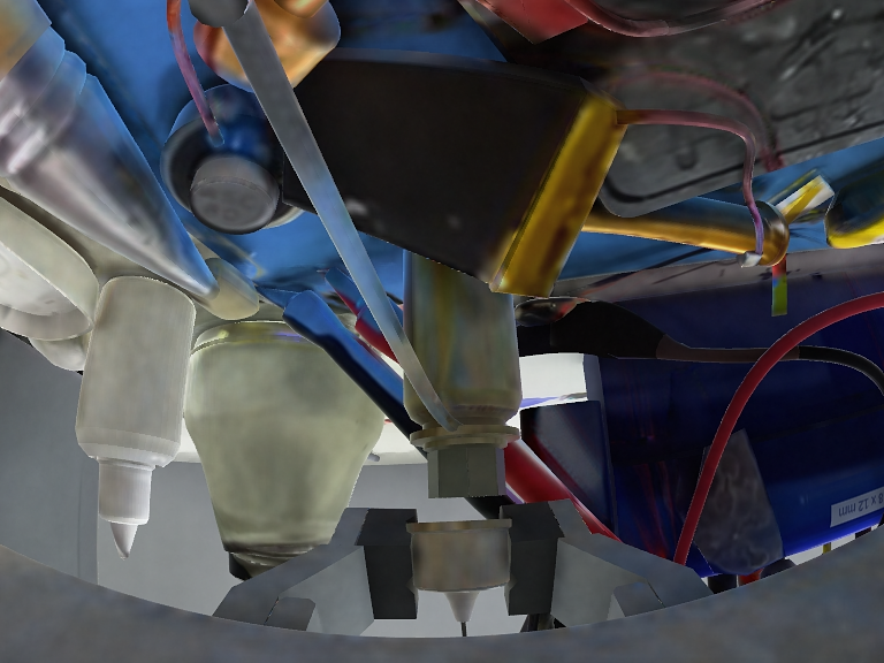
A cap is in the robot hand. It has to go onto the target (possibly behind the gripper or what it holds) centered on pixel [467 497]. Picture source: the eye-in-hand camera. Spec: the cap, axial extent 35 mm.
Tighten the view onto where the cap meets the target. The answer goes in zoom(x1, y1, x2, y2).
zoom(350, 473, 540, 663)
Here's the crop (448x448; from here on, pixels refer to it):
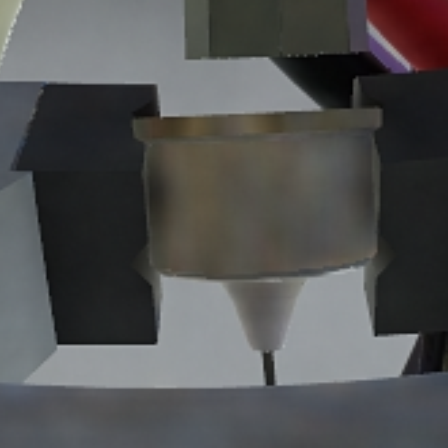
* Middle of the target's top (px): (277, 56)
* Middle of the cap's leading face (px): (256, 116)
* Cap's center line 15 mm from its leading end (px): (264, 298)
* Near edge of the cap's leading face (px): (255, 113)
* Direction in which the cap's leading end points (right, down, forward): [-0.04, -0.90, 0.44]
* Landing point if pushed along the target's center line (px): (254, 57)

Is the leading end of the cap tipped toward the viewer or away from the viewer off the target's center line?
Away

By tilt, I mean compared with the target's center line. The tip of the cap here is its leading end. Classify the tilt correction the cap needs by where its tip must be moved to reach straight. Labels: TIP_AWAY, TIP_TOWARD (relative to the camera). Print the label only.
TIP_TOWARD

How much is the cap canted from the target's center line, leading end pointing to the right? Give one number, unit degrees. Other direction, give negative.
-0.3

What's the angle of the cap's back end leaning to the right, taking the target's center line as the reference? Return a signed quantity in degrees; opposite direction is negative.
0.3
